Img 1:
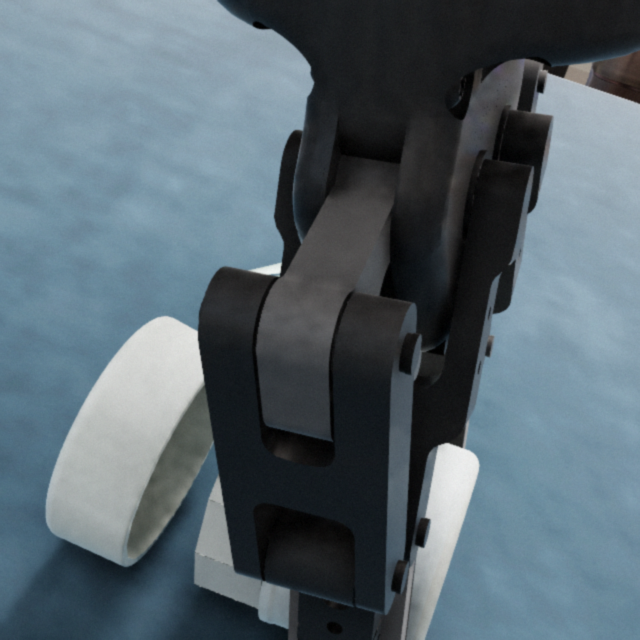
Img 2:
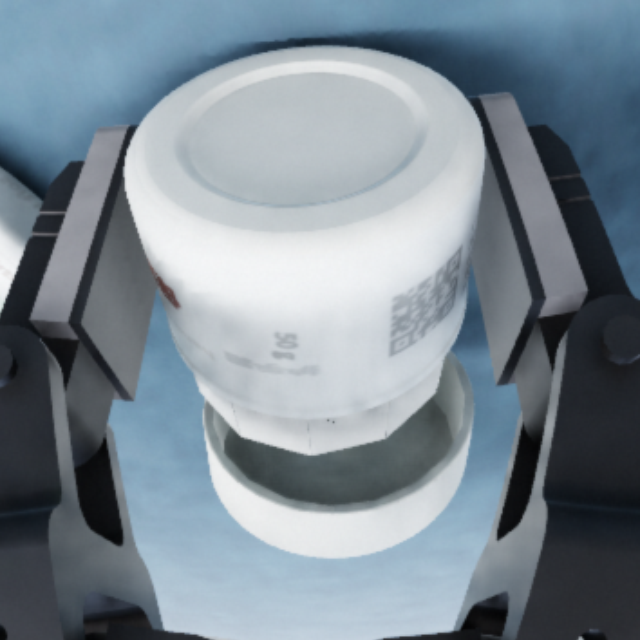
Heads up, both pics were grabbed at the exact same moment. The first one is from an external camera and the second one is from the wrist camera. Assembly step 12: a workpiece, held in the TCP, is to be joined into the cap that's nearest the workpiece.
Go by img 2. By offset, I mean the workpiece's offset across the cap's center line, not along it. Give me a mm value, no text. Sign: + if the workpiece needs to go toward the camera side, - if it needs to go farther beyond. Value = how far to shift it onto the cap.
3.6
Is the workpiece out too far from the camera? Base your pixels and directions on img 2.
Yes
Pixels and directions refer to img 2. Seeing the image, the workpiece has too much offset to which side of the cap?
The left
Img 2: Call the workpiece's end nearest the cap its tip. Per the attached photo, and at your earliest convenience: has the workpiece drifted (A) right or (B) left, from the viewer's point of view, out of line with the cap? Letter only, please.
B
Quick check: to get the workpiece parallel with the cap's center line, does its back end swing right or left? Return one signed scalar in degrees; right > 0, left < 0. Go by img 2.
1
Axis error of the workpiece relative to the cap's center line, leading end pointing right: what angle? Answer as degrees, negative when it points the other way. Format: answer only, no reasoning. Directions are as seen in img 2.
1
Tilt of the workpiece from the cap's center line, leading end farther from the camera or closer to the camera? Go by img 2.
Farther
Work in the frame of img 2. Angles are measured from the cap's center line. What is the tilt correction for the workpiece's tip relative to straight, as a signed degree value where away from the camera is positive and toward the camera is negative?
-8°
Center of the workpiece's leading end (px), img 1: (238, 487)
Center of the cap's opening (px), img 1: (184, 458)
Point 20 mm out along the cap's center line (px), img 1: (265, 499)
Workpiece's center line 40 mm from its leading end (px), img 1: (408, 549)
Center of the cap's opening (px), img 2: (338, 399)
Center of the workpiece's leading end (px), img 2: (320, 342)
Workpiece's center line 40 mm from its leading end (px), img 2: (305, 174)
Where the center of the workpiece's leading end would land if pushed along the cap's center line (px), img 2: (321, 386)
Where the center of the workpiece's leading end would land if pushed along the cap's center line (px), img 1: (187, 461)
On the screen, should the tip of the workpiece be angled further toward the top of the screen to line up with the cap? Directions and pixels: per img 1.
Yes
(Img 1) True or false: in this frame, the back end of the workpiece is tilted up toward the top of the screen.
True
